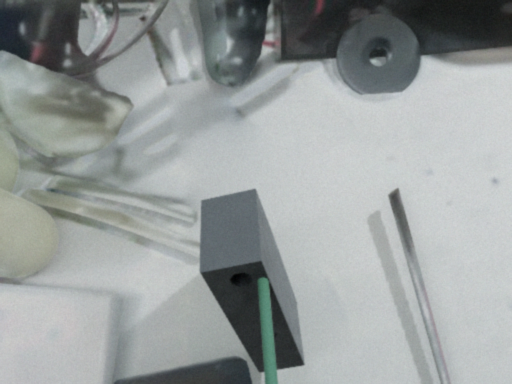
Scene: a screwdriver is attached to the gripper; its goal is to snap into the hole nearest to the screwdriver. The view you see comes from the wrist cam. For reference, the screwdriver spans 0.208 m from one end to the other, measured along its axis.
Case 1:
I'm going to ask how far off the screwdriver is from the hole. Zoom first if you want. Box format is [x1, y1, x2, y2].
[200, 230, 320, 350]
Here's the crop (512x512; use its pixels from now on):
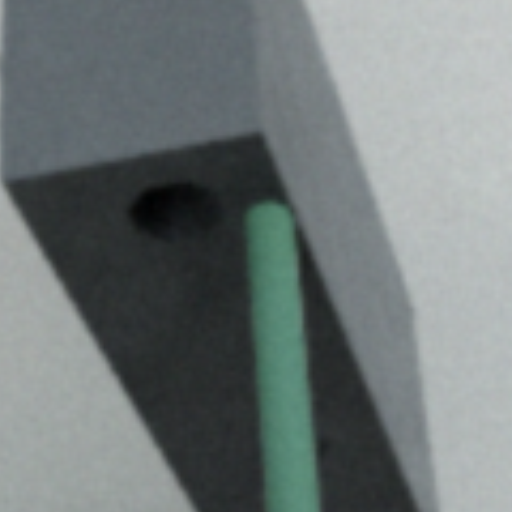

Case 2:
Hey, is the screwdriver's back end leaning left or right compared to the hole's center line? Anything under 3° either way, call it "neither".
neither
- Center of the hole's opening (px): [177, 213]
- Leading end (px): [269, 216]
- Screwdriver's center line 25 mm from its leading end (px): [289, 455]
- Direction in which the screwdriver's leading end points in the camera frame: [-0.06, -0.73, 0.68]
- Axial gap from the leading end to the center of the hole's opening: 0.6 mm
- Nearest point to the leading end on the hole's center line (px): [177, 218]
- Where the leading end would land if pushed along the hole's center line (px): [269, 211]
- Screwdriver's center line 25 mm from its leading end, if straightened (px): [289, 453]
